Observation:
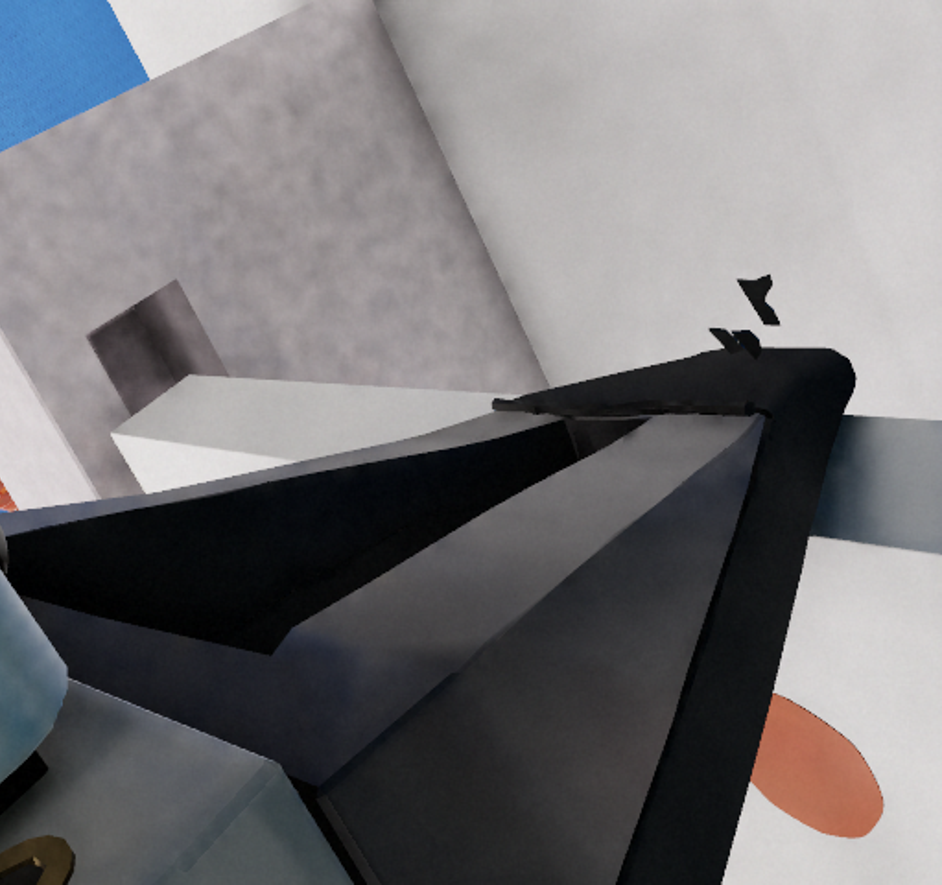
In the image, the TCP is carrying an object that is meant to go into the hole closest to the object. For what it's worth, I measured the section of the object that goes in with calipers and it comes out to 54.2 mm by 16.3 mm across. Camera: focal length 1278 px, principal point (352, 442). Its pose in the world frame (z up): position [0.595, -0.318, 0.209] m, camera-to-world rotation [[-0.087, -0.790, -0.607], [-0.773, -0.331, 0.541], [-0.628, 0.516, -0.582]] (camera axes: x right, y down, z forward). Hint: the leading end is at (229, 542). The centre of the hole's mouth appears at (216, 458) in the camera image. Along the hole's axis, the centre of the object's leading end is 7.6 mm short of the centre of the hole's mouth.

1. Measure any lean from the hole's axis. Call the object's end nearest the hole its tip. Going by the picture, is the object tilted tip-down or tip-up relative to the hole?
tip-up
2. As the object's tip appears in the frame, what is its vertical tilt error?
Tip tilted up
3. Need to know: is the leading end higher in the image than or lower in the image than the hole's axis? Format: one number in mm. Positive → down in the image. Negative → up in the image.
14
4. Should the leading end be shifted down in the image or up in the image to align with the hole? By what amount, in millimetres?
Up, 14 mm
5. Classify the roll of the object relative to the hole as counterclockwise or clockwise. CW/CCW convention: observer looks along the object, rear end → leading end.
Counterclockwise
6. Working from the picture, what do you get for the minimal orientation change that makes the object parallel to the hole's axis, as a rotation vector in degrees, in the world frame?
[6, 3, 6]
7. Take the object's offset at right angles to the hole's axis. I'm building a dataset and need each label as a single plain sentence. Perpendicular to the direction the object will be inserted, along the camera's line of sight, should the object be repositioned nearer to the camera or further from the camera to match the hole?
It should be repositioned further from the camera.
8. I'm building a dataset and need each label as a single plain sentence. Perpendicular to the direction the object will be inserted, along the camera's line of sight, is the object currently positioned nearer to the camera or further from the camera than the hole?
It is positioned nearer to the camera.
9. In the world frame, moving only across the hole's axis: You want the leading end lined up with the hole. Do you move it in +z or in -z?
-z
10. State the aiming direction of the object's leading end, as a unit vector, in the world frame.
[-0.37, 0.92, -0.12]
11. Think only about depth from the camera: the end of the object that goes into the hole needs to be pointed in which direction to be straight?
Toward the camera
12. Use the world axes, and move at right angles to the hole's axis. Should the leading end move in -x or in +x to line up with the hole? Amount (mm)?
+x, 9 mm
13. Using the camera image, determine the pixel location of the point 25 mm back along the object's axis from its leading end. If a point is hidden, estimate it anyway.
(320, 565)
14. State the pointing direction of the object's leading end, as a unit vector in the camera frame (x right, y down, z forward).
[-0.60, -0.07, 0.79]
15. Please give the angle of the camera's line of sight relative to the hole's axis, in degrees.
34°
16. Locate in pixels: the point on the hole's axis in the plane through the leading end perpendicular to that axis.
(242, 455)
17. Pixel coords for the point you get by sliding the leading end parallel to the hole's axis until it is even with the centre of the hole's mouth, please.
(203, 543)
